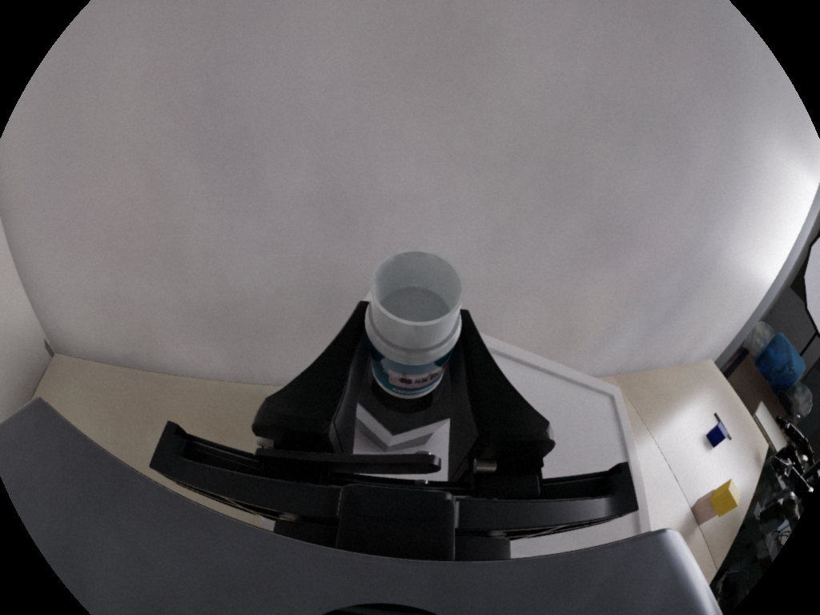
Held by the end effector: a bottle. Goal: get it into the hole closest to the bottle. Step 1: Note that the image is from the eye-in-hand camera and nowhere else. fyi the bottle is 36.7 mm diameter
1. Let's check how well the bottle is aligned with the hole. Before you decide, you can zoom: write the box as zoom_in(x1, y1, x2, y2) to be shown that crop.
zoom_in(290, 250, 520, 480)
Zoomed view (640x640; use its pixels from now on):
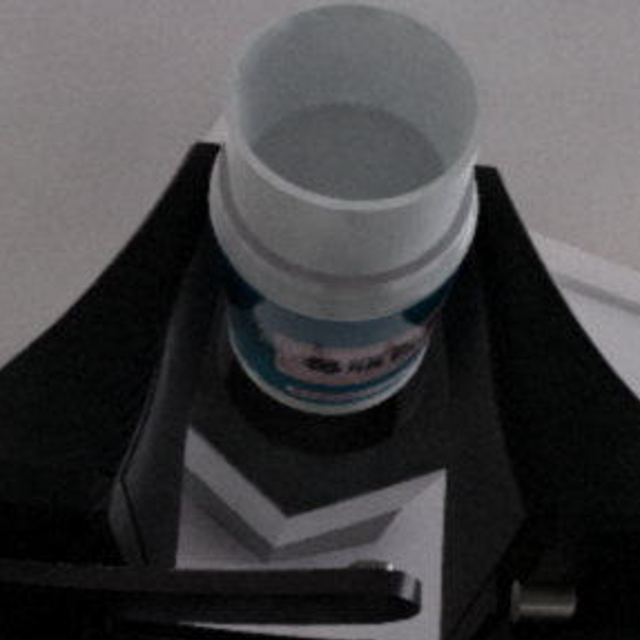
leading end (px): [329, 321]
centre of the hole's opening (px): [325, 350]
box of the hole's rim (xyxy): [217, 253, 431, 455]
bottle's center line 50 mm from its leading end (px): [346, 178]
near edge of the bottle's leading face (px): [301, 412]
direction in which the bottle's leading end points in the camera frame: [-0.05, 0.54, 0.84]
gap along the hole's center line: 9.2 mm
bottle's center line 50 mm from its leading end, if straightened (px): [367, 187]
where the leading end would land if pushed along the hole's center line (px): [324, 338]

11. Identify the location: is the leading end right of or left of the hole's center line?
left

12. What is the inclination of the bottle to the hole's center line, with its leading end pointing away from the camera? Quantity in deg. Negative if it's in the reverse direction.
-0.5

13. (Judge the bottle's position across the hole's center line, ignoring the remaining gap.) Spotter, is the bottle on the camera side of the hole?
No
